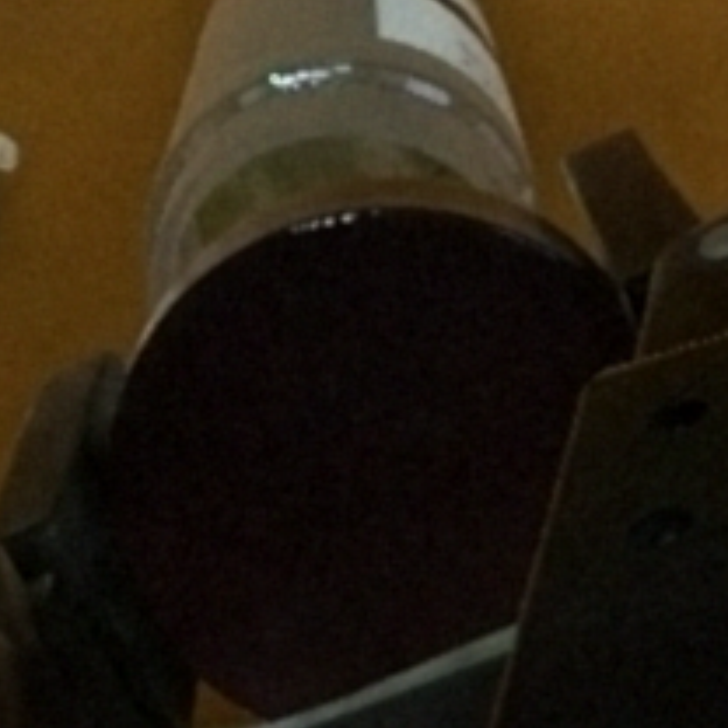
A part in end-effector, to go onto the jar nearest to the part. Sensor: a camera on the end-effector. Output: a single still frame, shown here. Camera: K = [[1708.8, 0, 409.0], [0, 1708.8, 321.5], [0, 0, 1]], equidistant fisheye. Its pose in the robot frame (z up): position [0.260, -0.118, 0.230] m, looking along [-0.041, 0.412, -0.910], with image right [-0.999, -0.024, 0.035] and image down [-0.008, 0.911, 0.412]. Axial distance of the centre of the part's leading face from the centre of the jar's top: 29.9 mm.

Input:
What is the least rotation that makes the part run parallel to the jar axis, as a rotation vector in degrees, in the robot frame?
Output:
[-9, -2, 0]
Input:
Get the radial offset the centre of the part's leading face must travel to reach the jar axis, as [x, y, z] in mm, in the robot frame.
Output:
[4.1, 0.8, 0.0]
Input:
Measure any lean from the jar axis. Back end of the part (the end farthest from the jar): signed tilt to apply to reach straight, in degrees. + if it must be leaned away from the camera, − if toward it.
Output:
9°
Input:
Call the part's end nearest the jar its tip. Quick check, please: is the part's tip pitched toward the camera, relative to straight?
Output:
No
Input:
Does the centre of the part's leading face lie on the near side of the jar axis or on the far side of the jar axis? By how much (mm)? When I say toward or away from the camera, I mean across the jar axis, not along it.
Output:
0.6 mm to the near side
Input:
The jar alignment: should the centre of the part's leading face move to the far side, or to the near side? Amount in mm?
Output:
0.6 mm to the far side
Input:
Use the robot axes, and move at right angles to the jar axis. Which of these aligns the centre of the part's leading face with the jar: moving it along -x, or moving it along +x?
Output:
+x
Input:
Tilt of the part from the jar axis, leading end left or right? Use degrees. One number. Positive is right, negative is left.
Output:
1
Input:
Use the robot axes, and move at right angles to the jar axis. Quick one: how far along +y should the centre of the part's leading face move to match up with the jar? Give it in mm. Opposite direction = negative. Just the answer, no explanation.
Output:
0.8
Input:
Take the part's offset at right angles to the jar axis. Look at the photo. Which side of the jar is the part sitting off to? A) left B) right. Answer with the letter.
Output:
B
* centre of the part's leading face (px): [395, 443]
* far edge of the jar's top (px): [350, 477]
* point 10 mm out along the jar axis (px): [344, 346]
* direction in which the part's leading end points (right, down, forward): [-0.01, -0.27, 0.96]
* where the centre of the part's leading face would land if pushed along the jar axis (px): [386, 296]
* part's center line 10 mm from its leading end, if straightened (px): [399, 506]
